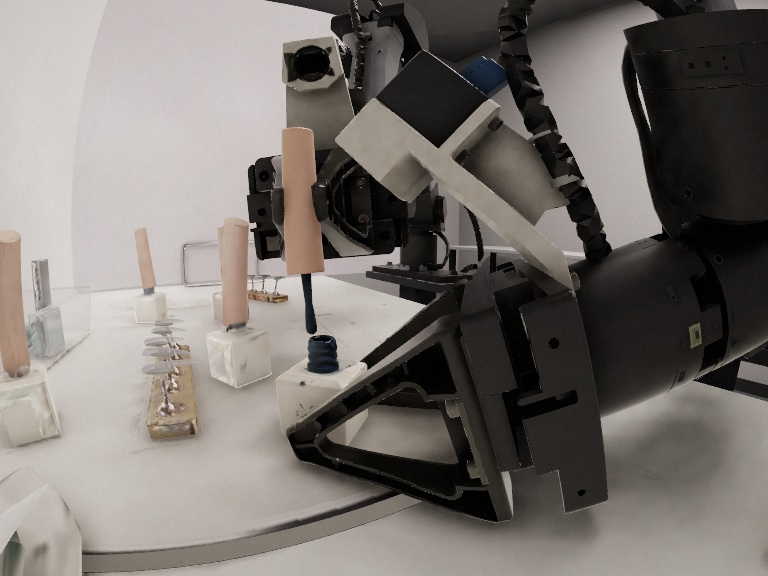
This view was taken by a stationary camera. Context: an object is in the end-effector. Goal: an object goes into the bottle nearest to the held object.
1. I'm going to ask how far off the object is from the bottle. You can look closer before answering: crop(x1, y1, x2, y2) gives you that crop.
crop(260, 270, 360, 370)
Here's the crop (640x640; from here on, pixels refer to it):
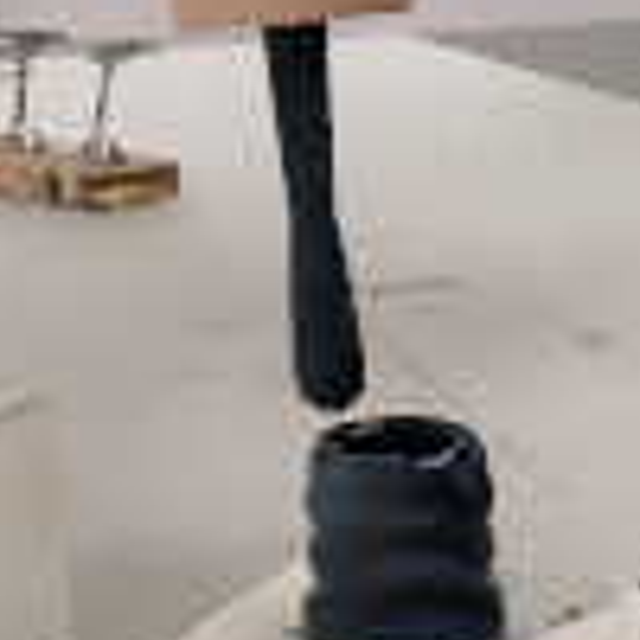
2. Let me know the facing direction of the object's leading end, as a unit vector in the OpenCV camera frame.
[0.08, 0.99, 0.08]
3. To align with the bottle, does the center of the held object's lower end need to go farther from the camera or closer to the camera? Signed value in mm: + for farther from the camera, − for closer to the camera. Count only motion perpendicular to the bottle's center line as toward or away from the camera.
-2
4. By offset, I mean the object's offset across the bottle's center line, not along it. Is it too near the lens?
No
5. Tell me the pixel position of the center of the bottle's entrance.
(395, 438)
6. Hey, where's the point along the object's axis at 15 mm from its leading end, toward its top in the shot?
(308, 177)
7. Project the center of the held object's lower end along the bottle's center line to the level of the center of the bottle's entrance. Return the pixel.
(334, 430)
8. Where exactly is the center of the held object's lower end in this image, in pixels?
(333, 410)
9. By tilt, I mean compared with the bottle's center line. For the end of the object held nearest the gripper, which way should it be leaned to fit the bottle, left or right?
right
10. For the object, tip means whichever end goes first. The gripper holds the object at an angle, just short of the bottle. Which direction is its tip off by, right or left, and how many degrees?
Right, 4 degrees
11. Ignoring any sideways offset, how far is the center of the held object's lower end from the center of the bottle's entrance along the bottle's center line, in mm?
1 mm
